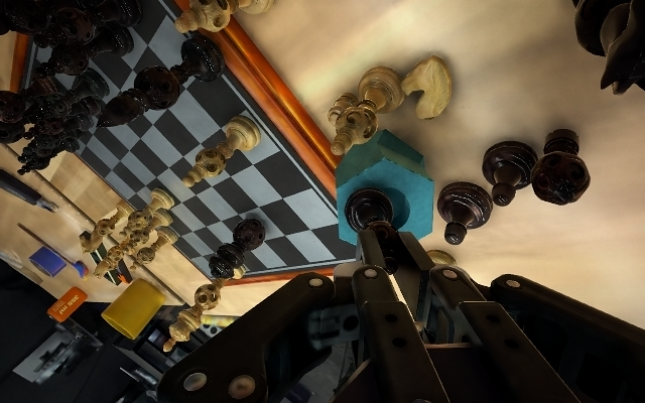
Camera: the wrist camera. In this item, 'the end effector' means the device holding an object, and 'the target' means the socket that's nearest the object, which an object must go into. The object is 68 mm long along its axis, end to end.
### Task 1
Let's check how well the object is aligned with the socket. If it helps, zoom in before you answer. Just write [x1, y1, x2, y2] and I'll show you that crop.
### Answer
[300, 130, 450, 280]
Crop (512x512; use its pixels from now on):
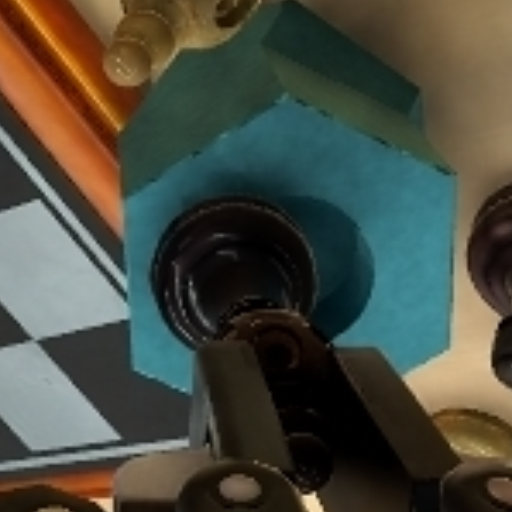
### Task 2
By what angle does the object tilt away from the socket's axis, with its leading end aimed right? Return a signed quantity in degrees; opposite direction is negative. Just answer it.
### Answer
-2
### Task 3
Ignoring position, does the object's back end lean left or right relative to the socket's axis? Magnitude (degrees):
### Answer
Right, 2 degrees
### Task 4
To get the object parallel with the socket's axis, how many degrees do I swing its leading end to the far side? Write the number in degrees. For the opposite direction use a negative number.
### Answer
-1
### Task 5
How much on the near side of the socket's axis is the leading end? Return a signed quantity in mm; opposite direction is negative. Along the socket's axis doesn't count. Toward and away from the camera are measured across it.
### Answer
5.7
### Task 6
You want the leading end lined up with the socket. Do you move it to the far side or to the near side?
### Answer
Far side
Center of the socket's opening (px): (290,276)
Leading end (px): (229,270)
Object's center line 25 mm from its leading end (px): (250,331)
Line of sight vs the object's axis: 23 degrees
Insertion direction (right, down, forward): [0.01, -0.37, 0.93]
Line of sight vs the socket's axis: 25 degrees
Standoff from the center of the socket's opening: 2.7 mm
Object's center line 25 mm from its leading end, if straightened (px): (246,334)
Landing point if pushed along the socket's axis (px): (228,264)
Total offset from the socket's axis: 11.1 mm
